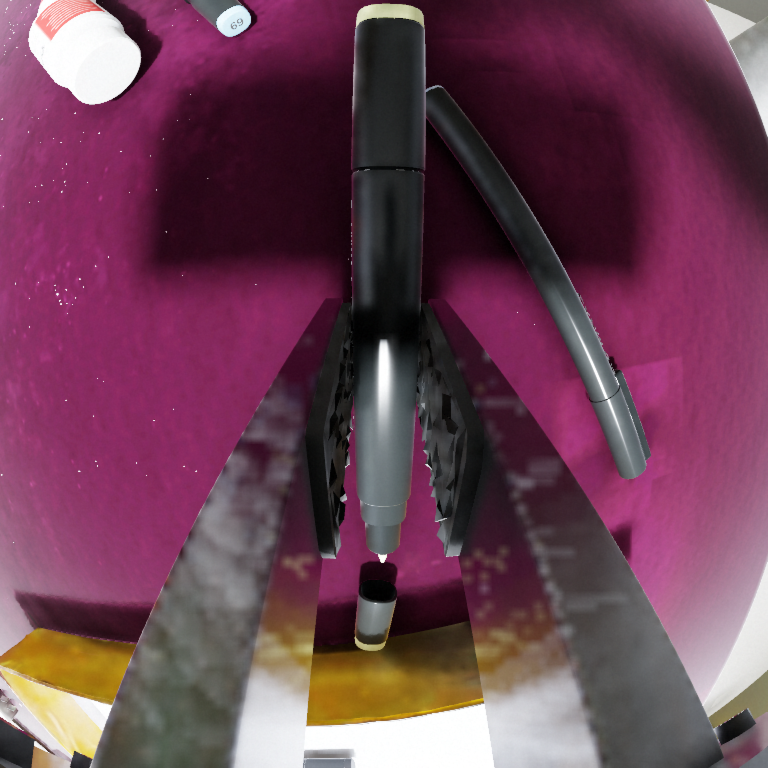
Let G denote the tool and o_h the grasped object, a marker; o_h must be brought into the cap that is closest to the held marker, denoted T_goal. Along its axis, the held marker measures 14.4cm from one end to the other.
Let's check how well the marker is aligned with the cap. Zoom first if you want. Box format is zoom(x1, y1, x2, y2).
zoom(270, 460, 490, 680)
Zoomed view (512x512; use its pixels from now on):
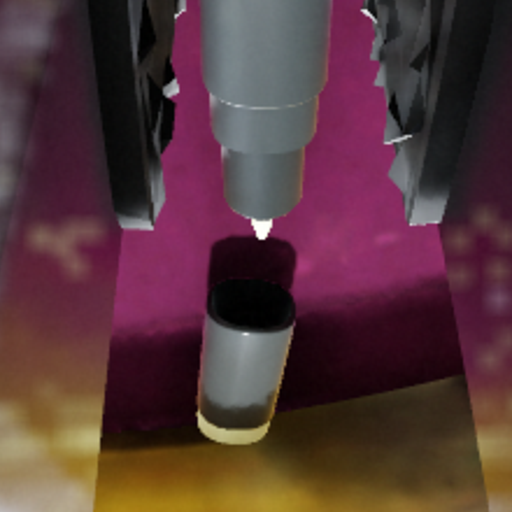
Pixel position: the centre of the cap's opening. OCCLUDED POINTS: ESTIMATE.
(251, 302)
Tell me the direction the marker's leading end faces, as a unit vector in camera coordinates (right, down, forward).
[-0.01, 0.92, 0.39]
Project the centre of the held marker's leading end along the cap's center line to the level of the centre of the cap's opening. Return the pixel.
(246, 330)
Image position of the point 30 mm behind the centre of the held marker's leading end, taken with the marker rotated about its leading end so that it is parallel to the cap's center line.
(292, 36)
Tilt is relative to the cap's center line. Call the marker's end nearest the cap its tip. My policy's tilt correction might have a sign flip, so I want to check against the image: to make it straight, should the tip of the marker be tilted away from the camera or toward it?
The tip should be tilted toward the camera.
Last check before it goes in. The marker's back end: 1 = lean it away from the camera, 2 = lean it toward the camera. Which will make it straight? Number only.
1
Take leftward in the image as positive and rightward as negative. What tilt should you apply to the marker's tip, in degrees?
5°
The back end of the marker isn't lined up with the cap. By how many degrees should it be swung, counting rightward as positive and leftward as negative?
+5°
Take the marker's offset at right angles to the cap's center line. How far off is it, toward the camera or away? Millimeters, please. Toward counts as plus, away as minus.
+7 mm
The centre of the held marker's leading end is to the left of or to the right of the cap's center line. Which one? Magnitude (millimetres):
0 mm
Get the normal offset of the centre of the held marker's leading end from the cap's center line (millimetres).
7 mm
